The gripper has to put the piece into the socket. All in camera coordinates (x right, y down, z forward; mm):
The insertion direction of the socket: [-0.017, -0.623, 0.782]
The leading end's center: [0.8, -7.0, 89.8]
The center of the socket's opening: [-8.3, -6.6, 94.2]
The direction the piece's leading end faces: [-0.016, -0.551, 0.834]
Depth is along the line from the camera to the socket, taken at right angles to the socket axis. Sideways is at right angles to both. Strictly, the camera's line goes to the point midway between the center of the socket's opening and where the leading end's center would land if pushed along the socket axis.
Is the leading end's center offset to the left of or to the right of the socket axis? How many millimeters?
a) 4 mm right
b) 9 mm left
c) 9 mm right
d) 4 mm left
c

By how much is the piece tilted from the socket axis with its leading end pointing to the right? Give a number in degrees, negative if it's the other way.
0

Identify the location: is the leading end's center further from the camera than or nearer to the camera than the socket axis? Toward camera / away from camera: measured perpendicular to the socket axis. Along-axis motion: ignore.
nearer

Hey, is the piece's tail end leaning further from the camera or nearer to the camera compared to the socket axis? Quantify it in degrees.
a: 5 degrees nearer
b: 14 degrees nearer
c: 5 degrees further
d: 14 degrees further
a
